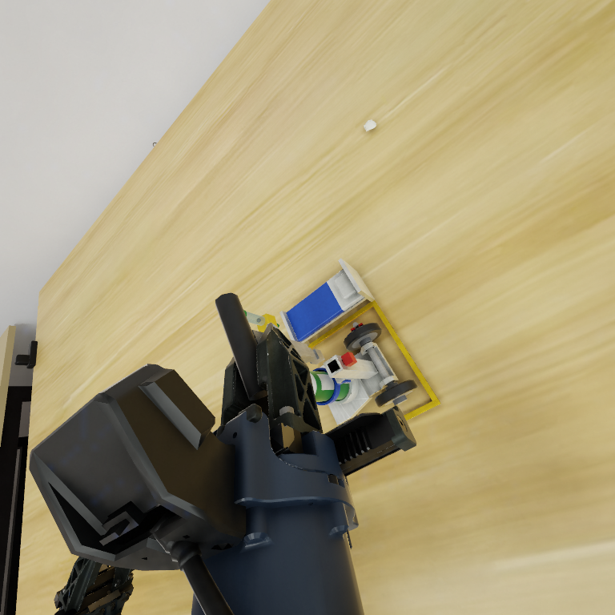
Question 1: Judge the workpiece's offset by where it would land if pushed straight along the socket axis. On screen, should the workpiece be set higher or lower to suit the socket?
lower
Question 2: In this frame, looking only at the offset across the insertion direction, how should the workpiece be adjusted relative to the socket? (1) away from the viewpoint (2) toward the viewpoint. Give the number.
2
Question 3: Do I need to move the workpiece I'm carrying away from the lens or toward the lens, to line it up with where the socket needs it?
I need to move it toward the lens.
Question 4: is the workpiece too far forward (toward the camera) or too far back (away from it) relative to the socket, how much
too far back, 4 mm
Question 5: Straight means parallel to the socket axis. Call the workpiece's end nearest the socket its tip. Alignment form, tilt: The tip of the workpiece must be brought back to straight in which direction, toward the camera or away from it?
The tip must be brought back 5° toward the camera.
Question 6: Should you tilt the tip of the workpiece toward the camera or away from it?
toward
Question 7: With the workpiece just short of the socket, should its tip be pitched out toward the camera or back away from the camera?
Out toward the camera
